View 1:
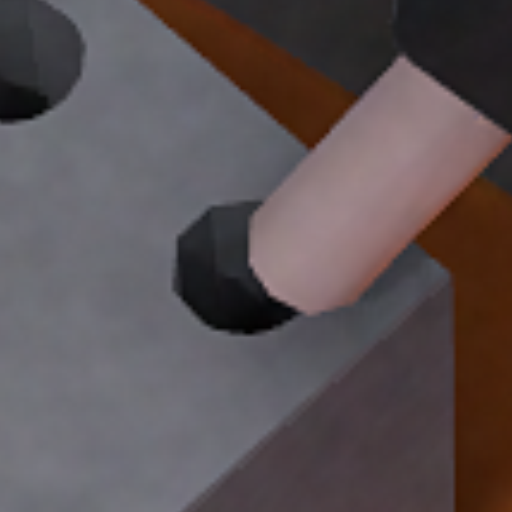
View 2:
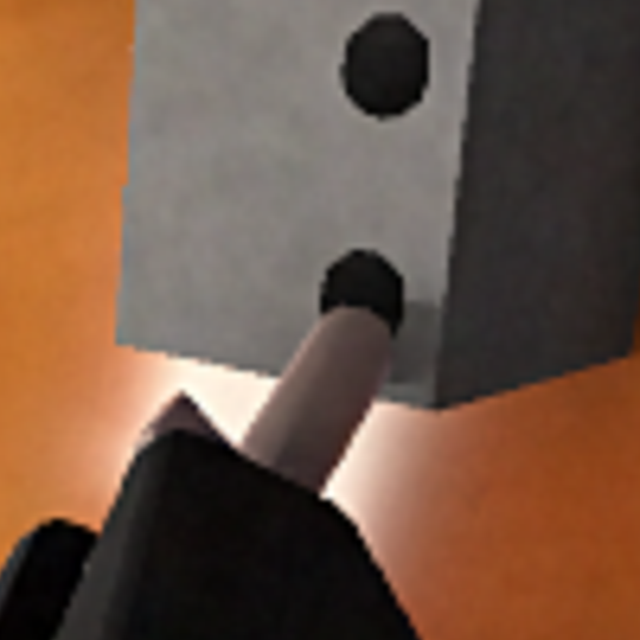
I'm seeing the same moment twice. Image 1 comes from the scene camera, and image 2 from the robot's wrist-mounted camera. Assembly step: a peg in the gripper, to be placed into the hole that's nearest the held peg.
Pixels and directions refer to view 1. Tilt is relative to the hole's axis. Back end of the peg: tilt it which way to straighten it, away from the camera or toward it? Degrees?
Away from the camera, 4.3°
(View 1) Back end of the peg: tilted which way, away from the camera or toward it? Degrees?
Toward the camera, 4.3°
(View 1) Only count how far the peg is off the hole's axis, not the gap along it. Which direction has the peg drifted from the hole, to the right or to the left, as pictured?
It has drifted to the right.
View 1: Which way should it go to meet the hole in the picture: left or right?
Left
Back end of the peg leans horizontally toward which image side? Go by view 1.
Right
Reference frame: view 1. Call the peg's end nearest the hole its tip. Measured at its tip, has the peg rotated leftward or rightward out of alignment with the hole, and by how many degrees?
Leftward, 23.7°
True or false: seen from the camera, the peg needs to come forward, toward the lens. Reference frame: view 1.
False
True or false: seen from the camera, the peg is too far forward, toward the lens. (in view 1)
True
